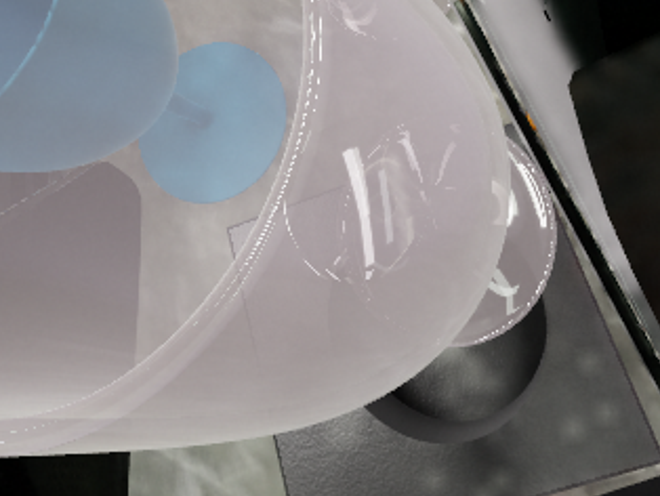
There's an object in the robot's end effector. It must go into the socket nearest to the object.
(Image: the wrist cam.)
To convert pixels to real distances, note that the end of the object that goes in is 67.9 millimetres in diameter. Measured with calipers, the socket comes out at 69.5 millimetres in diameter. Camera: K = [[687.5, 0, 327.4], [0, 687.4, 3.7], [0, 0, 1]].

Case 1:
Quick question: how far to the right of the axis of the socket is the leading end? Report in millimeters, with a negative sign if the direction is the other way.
7
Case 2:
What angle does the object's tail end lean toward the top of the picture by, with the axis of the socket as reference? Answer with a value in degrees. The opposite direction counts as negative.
1
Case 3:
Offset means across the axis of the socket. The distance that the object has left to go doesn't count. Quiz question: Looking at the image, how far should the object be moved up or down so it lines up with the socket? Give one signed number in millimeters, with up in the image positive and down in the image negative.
-27 mm
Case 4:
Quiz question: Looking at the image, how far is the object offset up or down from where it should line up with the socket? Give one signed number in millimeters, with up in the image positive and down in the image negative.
+27 mm
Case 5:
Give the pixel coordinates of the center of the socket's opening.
(432, 316)
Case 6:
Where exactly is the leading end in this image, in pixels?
(441, 224)
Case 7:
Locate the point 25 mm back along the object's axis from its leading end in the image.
(421, 217)
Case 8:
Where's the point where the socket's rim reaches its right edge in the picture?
(546, 318)
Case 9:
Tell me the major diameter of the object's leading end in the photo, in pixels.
232 px
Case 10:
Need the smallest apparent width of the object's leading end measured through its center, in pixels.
216 px
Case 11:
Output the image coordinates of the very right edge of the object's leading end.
(555, 221)
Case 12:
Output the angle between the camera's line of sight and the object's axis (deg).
13°
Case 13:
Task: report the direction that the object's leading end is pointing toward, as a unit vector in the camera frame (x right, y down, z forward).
[0.37, 0.36, 0.86]
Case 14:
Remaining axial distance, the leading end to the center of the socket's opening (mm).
Can't tell exactly from nearly end-on: about 0 to 19 mm. A side view would help.
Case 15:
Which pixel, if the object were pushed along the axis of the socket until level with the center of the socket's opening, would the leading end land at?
(447, 227)
